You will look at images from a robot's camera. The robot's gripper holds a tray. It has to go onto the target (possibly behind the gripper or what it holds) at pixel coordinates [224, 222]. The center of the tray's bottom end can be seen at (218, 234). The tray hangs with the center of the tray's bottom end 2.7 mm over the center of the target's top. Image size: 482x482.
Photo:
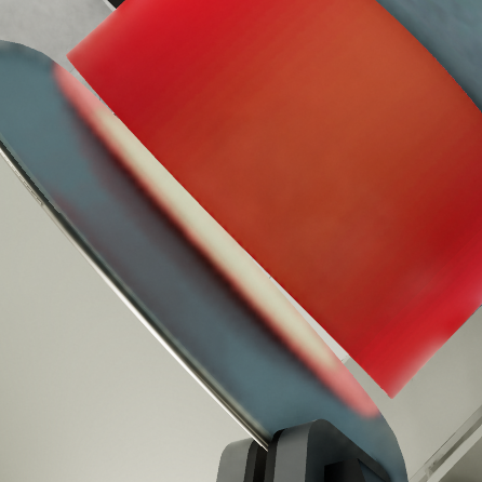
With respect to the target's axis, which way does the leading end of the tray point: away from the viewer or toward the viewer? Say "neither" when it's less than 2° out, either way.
neither
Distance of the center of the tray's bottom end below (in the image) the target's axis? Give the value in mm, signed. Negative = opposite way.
1.0
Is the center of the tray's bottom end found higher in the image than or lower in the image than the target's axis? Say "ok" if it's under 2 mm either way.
ok
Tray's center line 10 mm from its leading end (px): (184, 266)
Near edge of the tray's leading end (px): (205, 248)
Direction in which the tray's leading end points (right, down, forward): [0.73, -0.68, 0.06]
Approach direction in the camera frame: [0.72, -0.69, 0.08]
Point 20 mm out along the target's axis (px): (159, 285)
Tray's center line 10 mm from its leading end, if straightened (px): (184, 267)
